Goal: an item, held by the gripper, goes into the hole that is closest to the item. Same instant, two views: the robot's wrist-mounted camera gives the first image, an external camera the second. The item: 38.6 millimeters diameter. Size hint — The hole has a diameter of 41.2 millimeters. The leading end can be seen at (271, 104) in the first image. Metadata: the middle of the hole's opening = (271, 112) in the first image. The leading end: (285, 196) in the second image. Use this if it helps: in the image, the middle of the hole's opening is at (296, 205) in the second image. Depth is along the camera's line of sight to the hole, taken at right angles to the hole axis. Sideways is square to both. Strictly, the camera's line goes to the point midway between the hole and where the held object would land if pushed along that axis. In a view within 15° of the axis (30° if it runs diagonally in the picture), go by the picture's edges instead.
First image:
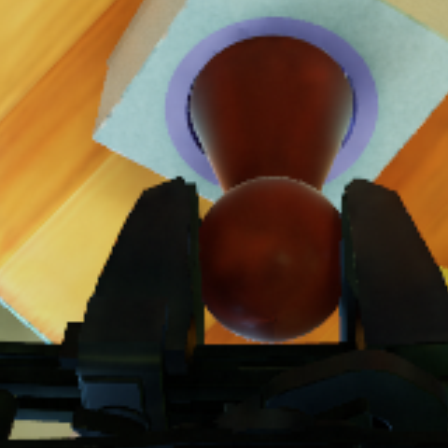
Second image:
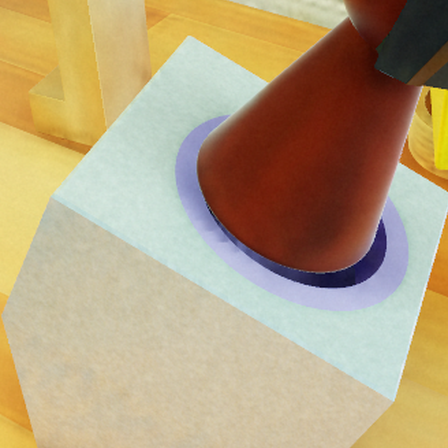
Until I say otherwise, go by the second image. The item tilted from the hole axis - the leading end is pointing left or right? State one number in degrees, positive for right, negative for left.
-1
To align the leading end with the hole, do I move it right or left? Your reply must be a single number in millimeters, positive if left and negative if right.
-2.7
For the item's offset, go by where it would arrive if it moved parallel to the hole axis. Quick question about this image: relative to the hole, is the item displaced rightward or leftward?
It's displaced leftward.
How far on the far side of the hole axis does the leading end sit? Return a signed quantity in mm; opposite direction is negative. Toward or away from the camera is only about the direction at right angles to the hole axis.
-2.2
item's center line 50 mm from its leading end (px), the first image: (272, 238)
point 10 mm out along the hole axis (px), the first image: (272, 135)
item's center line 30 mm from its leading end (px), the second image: (359, 85)
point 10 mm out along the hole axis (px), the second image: (318, 171)
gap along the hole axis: 2.1 mm
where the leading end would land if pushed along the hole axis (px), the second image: (280, 203)
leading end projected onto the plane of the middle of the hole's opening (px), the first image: (271, 99)
